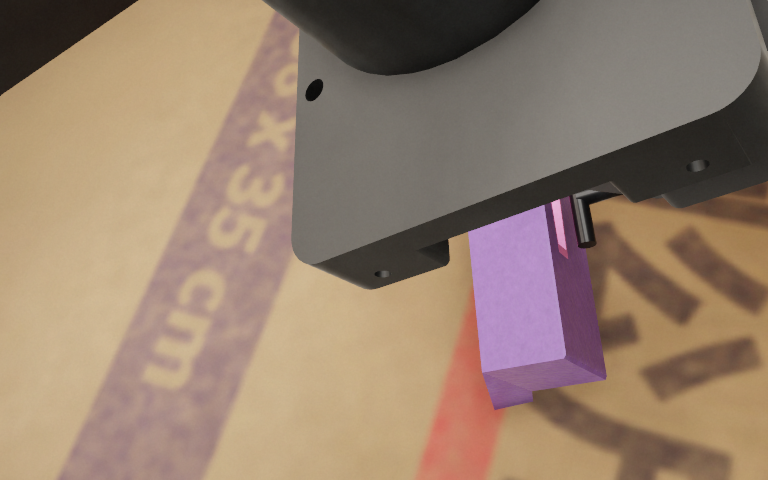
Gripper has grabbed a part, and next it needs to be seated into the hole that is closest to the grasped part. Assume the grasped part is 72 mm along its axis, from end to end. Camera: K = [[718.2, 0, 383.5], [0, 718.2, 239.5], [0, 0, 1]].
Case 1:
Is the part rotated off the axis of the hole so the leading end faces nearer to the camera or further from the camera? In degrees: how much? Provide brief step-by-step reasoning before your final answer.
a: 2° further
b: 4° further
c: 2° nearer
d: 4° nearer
If it were straight, the part would be seen about 76° from end-on
It's seen about 78° from end-on
Its tail end leans 78 - 76 = 2° further from the camera, so its leading end points nearer to the camera
=> c
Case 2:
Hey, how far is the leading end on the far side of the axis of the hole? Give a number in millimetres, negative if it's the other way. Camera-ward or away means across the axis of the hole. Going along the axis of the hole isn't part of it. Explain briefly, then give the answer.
Leading end at (569,198), hole at (554,195)
Gap along the axis ≈ 3.2 mm
Pushed straight in, it lands at (557,201)
Its miss has a component of 1.3 px further from the camera
Scale that way ≈ 1.01 px/mm
Offset = 1.3 / 1.01 = 1.3 mm
=> 1.3
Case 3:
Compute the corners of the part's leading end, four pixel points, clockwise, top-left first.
(558,149), (563,155), (580,249), (575,244)
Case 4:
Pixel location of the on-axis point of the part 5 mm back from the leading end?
(587,193)
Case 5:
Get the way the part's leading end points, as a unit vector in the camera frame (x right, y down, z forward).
[-0.86, 0.25, 0.45]
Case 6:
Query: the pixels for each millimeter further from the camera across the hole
1.0
